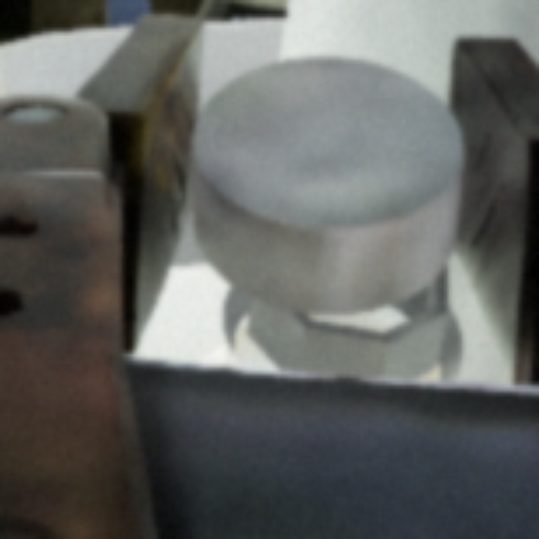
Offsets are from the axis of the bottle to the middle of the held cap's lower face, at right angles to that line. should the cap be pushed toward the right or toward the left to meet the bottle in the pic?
toward the right
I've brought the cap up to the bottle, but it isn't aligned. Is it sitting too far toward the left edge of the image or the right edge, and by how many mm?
The left edge, 3.9 mm
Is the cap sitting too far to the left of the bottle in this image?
Yes
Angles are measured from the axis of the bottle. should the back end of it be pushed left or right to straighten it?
right
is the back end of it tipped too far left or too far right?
left
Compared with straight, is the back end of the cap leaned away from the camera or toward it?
Toward the camera
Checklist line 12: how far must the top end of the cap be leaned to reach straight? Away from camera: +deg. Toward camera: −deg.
6°
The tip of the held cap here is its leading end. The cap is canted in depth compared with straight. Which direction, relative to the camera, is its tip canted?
Away from the camera
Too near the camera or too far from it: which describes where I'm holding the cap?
Too near the camera.
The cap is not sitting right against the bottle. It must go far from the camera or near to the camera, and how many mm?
Far from the camera, by 2.8 mm.
